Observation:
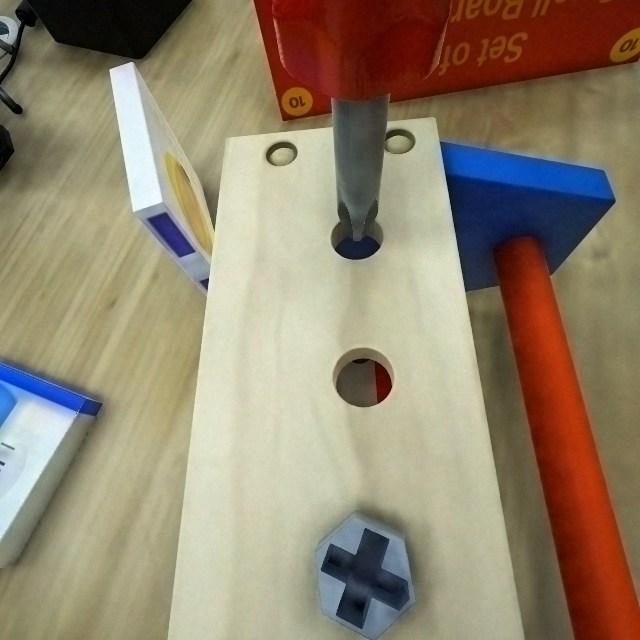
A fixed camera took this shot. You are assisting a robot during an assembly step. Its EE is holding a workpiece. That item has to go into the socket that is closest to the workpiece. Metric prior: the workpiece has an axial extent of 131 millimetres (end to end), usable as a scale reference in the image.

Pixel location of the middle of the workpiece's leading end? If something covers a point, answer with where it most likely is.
[357, 235]
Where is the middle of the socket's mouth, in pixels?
[356, 236]
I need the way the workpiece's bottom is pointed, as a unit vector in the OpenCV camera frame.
[0.08, 0.36, 0.93]
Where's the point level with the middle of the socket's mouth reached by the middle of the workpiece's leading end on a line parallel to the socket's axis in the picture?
[357, 237]
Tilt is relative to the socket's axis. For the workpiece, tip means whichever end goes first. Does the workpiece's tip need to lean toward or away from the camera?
It needs to lean toward the camera.
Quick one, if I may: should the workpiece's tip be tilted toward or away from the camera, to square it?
Toward
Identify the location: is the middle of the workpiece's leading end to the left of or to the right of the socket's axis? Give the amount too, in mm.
Right, 0.1 mm
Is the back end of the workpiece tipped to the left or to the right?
right
